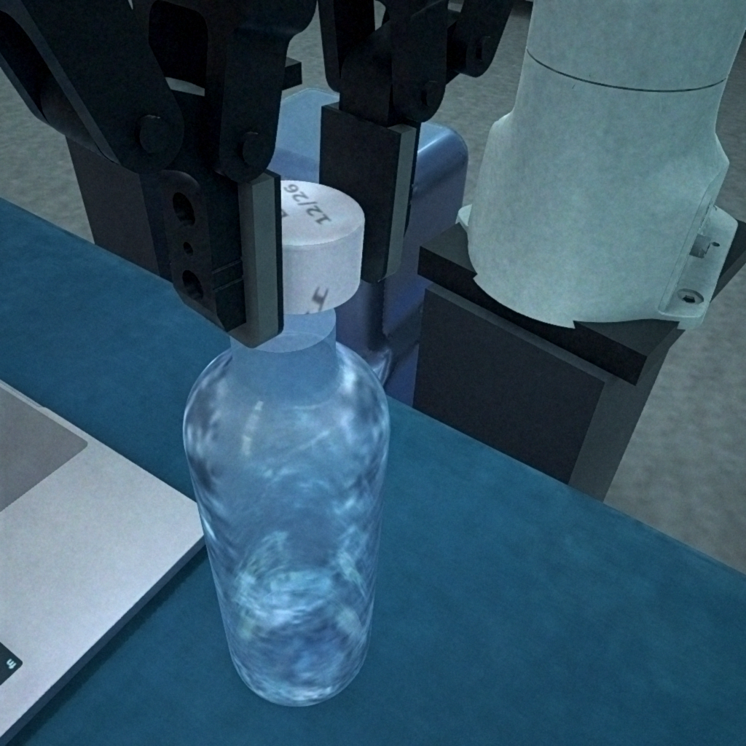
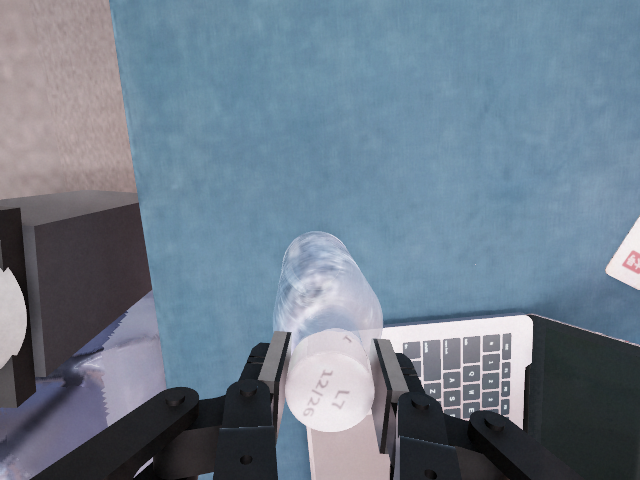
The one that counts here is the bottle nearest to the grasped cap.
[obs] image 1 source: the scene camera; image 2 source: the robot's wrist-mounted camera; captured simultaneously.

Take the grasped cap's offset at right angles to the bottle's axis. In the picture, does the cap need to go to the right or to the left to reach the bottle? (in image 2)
It needs to go to the right.
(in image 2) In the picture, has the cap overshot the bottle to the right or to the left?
It has overshot to the left.
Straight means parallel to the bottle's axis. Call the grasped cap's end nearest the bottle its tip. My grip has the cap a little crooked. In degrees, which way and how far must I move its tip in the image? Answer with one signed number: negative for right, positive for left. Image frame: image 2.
4°
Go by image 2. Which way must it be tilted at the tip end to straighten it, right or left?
left
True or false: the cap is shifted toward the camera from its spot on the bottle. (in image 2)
True
